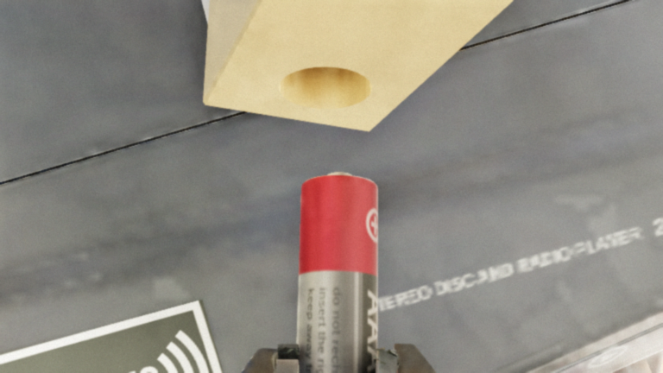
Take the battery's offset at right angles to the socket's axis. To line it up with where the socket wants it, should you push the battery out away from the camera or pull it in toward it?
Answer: Pull in
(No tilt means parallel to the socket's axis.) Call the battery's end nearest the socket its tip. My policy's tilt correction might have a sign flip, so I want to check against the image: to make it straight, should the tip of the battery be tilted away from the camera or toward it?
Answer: The tip should be tilted away from the camera.
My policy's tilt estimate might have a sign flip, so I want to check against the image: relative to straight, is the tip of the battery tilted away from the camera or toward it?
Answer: The tip is tilted toward the camera.
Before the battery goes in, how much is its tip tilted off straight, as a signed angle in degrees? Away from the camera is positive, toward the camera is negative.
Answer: -4°
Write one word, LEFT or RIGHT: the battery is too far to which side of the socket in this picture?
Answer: RIGHT
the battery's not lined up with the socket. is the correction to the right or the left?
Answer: to the left
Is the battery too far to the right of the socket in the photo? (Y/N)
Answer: Y
